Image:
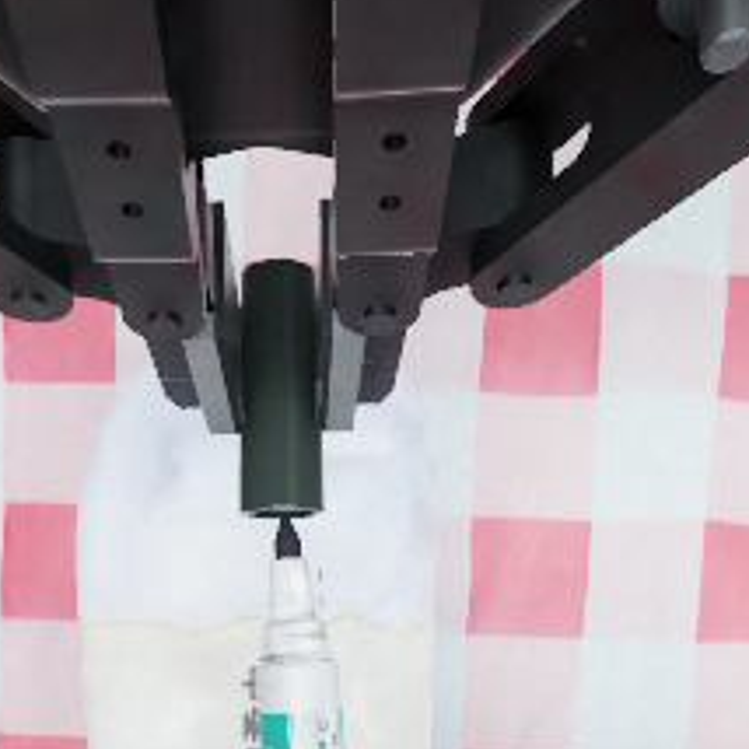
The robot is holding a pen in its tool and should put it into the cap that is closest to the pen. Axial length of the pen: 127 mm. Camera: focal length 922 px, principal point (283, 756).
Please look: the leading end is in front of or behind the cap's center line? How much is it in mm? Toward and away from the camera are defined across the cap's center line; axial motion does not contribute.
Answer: Can't tell exactly from this view: somewhere between 14 mm in front and 8 mm behind. I'd look again from closer, or from another side.
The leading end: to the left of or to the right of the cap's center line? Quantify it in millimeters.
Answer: Right, 1 mm
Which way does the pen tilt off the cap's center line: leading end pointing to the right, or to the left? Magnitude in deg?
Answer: Left, 4°
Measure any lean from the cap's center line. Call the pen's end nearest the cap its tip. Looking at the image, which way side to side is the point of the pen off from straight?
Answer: Left
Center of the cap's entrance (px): (282, 514)
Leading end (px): (285, 519)
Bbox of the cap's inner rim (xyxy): [248, 510, 315, 518]
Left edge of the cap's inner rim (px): (248, 514)
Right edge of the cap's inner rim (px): (315, 513)
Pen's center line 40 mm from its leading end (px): (302, 733)
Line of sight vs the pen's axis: 81°
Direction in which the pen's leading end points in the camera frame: [-0.08, -0.99, -0.10]
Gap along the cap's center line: 1 mm
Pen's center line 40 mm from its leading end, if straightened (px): (288, 733)
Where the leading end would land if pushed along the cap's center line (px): (285, 511)
